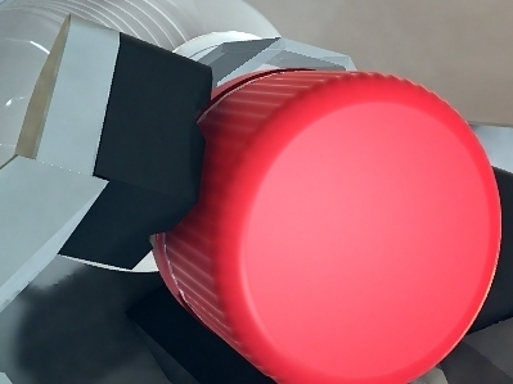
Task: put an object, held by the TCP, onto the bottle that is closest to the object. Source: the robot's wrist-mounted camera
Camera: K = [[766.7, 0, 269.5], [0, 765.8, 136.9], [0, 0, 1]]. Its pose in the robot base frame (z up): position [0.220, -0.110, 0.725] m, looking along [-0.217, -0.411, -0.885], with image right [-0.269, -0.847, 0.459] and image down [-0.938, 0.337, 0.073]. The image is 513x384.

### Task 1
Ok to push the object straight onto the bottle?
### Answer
No. Swing the object's rear end 4° away from the camera, pivoting on its leading end. Move the object 8 mm up in the image and 3 mm away from the camera. Then push it straight on.

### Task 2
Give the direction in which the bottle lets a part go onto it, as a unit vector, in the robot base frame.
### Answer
[0.00, 0.00, -1.00]

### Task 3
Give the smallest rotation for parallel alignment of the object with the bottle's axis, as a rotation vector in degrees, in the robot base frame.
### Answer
[4, -2, 0]

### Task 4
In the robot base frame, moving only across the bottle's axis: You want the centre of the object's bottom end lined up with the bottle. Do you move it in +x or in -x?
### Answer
+x

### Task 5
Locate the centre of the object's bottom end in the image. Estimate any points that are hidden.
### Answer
[280, 205]

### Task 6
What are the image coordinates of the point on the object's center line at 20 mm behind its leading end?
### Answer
[368, 238]

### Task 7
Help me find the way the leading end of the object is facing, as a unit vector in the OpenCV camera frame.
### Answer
[-0.39, -0.07, 0.92]

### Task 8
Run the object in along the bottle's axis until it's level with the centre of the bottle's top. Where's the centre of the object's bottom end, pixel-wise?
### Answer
[259, 198]

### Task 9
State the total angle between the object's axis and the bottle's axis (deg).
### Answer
4°
